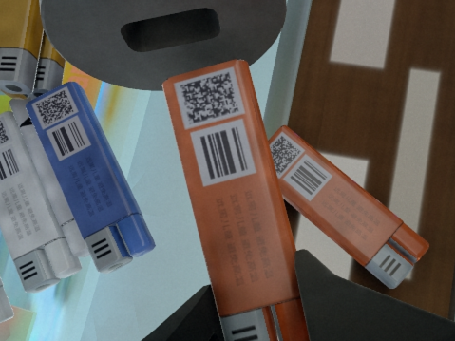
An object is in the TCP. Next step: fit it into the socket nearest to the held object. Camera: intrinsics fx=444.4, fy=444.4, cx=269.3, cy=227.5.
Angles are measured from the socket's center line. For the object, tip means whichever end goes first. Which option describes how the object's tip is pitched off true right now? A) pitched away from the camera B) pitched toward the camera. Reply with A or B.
B
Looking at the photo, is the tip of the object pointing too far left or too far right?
It's pointing too far left.
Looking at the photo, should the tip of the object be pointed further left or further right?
It should be pointed further right.
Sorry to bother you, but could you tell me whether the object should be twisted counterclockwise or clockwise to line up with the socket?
Clockwise
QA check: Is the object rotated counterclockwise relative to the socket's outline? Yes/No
Yes
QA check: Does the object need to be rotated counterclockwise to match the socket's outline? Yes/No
No
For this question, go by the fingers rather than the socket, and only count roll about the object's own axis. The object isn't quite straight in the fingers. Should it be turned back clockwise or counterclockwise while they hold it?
It should be turned back counterclockwise, 4 degrees.
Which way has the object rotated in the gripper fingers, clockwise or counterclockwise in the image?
Clockwise
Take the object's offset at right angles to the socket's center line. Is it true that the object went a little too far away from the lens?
Yes
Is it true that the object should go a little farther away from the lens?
No
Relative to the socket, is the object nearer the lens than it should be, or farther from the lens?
Farther
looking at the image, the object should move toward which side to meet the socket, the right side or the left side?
the left side
